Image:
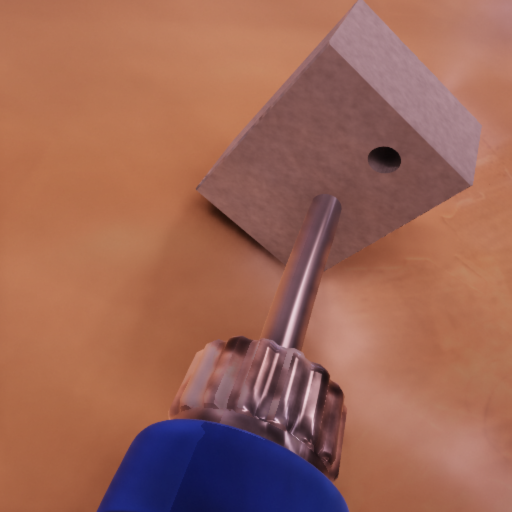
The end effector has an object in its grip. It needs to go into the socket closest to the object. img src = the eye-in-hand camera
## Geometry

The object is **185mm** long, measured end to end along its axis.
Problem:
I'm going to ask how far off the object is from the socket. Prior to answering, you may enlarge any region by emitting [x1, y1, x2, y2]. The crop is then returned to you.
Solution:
[230, 100, 430, 300]
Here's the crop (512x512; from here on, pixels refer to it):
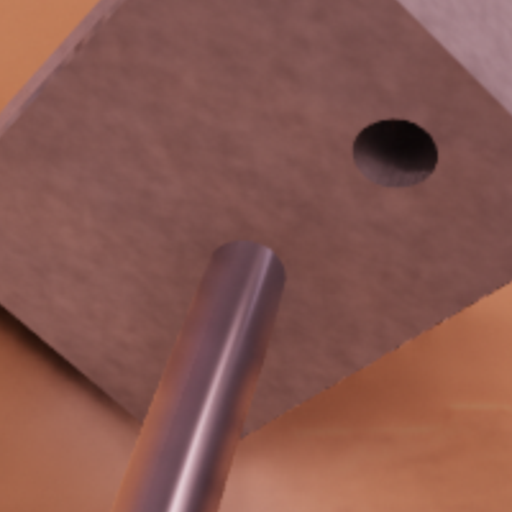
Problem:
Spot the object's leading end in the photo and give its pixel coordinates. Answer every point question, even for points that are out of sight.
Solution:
x=246, y=272
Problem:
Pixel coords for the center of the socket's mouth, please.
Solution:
x=394, y=154
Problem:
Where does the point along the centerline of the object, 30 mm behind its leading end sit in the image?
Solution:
x=180, y=487
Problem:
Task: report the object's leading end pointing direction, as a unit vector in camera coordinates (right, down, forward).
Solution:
[0.28, -0.65, 0.70]
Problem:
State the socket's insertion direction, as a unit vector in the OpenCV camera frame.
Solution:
[0.37, -0.67, 0.64]
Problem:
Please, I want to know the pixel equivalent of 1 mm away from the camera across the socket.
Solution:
7.8
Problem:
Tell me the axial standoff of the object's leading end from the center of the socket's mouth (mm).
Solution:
27.0 mm
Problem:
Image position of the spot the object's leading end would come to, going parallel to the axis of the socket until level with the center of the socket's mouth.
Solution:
x=313, y=127
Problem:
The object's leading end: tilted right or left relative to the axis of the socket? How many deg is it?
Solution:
Left, 5°
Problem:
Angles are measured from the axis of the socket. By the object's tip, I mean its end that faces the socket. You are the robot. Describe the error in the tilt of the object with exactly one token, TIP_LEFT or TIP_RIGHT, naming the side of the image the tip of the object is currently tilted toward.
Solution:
TIP_LEFT
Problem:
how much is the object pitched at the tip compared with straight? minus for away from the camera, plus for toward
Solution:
-4°
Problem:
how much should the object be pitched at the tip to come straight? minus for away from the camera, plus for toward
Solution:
+4°
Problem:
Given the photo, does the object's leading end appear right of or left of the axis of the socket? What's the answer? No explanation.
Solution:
Left
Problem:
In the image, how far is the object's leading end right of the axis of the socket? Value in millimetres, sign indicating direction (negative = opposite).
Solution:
-9.4
